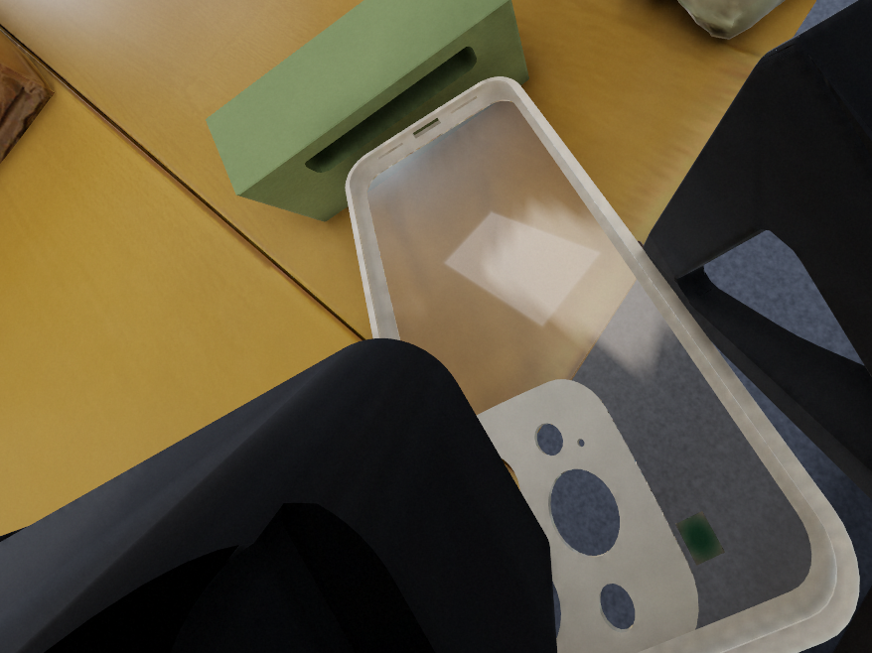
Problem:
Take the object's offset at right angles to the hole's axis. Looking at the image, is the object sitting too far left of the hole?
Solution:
No
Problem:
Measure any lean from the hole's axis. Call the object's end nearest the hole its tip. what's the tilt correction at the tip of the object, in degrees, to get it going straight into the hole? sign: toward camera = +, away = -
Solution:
+20°
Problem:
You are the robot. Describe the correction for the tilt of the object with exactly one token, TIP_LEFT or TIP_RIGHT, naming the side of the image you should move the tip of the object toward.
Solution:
TIP_LEFT
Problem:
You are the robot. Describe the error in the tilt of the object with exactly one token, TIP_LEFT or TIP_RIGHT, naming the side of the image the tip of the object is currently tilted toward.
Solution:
TIP_RIGHT
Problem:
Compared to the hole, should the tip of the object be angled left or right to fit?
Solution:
Left.
